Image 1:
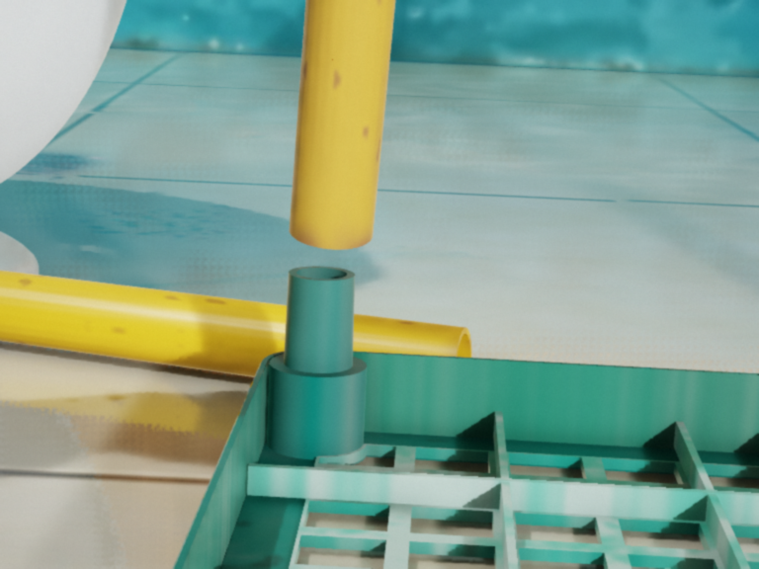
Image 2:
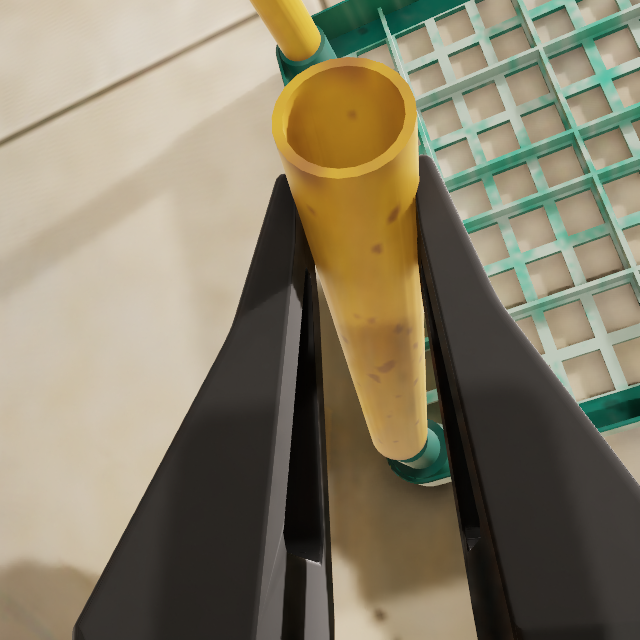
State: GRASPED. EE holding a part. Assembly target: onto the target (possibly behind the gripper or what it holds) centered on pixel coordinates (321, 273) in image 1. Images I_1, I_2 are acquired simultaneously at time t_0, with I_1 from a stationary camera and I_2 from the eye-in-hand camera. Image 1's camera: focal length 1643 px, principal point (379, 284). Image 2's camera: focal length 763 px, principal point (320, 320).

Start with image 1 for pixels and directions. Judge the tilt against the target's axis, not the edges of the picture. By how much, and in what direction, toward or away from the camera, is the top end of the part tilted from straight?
12.5° toward the camera
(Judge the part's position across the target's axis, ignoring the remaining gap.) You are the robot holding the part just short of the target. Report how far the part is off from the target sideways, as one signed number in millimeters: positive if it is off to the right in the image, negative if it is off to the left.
+1.8 mm
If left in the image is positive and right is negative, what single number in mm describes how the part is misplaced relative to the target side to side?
-1.8 mm
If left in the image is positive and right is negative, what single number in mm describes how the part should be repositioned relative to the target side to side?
+1.8 mm
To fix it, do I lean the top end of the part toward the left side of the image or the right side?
Left side
